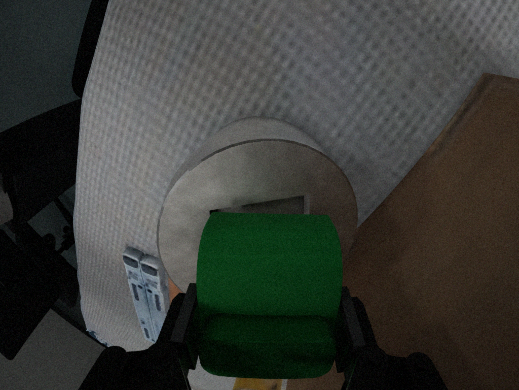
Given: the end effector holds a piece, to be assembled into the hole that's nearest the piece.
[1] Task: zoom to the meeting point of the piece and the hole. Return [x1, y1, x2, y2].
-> [90, 140, 330, 380]
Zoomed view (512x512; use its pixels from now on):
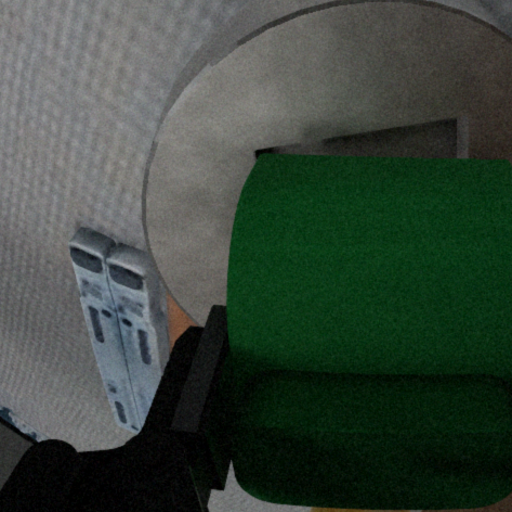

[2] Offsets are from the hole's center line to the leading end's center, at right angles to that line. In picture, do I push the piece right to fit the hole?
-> Yes

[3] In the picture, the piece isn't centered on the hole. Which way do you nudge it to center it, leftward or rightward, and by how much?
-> Rightward, 1.6 mm

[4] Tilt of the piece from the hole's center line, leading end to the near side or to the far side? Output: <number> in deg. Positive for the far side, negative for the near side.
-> 11

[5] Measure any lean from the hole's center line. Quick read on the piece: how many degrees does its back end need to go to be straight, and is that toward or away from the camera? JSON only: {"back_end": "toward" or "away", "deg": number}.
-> {"back_end": "away", "deg": 11}

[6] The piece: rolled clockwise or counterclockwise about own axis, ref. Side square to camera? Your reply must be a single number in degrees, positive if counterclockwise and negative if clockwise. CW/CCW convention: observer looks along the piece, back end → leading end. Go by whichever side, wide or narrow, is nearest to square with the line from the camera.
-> -2

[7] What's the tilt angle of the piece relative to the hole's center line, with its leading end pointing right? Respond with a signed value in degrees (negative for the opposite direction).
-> 10

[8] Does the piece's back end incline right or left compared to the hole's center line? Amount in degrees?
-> 10 degrees left

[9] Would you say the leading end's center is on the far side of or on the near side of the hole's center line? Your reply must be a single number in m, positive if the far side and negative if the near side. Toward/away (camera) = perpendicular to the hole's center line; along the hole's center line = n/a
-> -0.0065

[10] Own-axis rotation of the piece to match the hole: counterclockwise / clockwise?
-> counterclockwise

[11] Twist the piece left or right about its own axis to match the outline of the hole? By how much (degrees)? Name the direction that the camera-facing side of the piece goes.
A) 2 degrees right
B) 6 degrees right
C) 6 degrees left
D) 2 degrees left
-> C

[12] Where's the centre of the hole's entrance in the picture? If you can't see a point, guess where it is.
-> (371, 223)

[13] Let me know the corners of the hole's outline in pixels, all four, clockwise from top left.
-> (252, 150), (468, 115), (465, 278), (286, 313)

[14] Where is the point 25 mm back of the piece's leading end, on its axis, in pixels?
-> (381, 324)

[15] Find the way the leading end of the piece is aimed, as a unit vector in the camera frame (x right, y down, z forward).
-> [0.03, -0.29, 0.96]

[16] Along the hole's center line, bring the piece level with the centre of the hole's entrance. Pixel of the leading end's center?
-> (360, 209)

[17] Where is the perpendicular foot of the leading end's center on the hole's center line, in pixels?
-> (393, 280)

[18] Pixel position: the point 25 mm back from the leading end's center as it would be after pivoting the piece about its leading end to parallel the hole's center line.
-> (405, 332)

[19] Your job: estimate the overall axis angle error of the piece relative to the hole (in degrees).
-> 15
